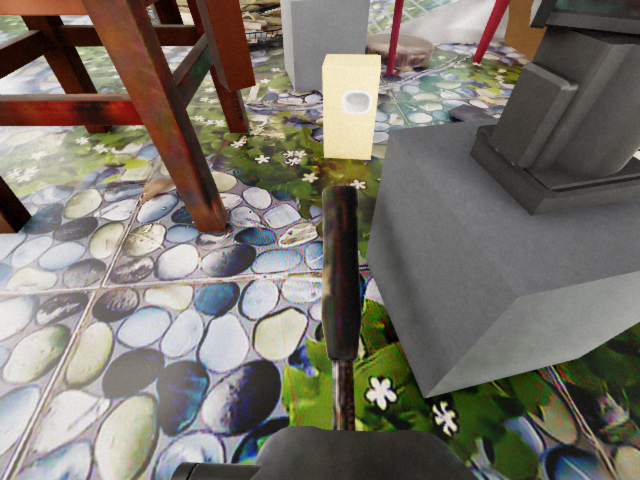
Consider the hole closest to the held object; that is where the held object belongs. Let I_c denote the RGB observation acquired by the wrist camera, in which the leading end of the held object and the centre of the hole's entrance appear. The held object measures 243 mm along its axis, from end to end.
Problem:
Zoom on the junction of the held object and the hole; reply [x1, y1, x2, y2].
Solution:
[220, 0, 560, 340]
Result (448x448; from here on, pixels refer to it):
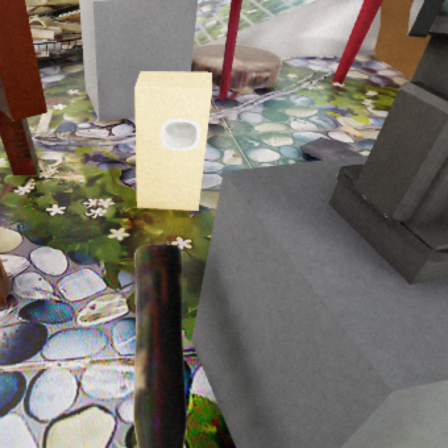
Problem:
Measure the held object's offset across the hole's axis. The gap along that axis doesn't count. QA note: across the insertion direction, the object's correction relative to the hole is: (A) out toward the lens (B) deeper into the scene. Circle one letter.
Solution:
B
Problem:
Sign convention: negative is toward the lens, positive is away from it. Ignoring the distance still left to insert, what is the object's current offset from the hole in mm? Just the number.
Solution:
-16.1
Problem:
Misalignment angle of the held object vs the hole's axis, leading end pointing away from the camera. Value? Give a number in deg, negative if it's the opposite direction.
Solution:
-13
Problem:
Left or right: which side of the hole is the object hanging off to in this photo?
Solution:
left
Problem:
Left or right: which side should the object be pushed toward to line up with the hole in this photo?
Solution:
right
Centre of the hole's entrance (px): [180, 135]
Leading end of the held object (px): [158, 253]
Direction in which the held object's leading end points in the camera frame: [0.03, -0.87, 0.49]
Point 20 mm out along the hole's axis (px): [179, 144]
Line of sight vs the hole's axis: 23°
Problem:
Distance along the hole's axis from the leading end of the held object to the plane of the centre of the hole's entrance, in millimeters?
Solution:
Can't tell exactly from this far: probably 193 to 238 mm. A closer look would help.
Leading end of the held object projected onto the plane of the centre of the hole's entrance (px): [177, 117]
